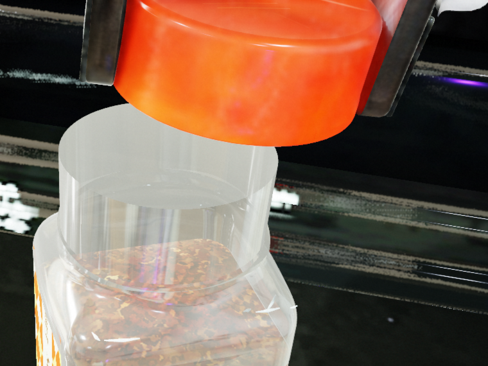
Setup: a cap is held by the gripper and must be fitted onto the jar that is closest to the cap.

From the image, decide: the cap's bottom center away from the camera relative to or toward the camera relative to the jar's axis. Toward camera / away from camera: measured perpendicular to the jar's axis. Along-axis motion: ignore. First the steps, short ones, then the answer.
Bottom at [232, 85], jar at [169, 148]
Gap along the axis ≈ 14.5 mm
Pushed straight on, it lands at [225, 143]
Its miss has a component of 11.1 px away from the camera
Scale that way ≈ 2.05 px/mm
Offset = 11.1 / 2.05 = 5.4 mm
=> Away
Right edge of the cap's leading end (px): [354, 106]
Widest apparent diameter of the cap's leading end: 250 px
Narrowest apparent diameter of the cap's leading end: 103 px
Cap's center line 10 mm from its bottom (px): [241, 43]
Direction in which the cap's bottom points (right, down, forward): [-0.15, 0.80, 0.58]
